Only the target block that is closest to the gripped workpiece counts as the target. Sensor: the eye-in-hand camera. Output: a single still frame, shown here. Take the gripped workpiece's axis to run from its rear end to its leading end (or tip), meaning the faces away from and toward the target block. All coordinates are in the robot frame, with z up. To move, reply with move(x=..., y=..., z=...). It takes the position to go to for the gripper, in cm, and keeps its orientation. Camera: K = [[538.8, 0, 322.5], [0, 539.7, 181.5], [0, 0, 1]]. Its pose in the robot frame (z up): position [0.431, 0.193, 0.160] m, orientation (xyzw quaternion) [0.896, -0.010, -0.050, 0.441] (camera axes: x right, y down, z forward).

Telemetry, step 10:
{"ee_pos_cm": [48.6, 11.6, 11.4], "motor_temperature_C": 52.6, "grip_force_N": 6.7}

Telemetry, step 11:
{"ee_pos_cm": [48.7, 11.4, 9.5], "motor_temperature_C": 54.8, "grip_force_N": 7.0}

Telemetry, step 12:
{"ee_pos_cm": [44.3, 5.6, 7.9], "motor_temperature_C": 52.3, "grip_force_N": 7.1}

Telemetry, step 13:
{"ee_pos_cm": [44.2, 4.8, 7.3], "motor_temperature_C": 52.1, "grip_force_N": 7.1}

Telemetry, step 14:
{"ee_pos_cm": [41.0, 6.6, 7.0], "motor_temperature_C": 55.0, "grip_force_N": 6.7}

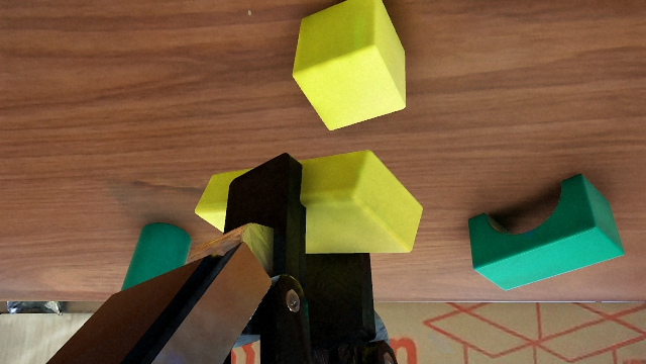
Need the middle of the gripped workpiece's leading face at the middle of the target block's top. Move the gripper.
move(x=42.0, y=7.1, z=3.4)
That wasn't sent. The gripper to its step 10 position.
move(x=48.6, y=11.6, z=11.4)
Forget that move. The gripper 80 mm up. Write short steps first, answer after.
Now at [41.0, 6.6, 7.0]
Move by [0.0, 0.0, 8.0]
x: 41.0 + 0.0 = 41.0
y: 6.6 + 0.0 = 6.6
z: 7.0 + 8.0 = 15.0
Answer: move(x=41.0, y=6.6, z=15.0)
